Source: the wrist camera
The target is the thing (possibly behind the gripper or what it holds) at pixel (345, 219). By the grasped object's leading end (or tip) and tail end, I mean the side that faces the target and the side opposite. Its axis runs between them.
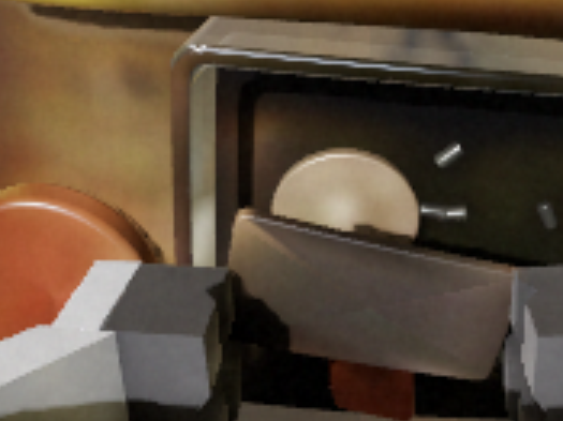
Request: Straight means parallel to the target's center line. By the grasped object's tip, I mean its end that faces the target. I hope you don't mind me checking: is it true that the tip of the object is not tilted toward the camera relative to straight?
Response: Yes
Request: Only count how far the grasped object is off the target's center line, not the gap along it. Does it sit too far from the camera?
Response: No.
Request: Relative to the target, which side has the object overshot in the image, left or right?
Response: Right
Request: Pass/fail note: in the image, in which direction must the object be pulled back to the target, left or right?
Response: Left
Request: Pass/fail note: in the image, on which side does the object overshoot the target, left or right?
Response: Right
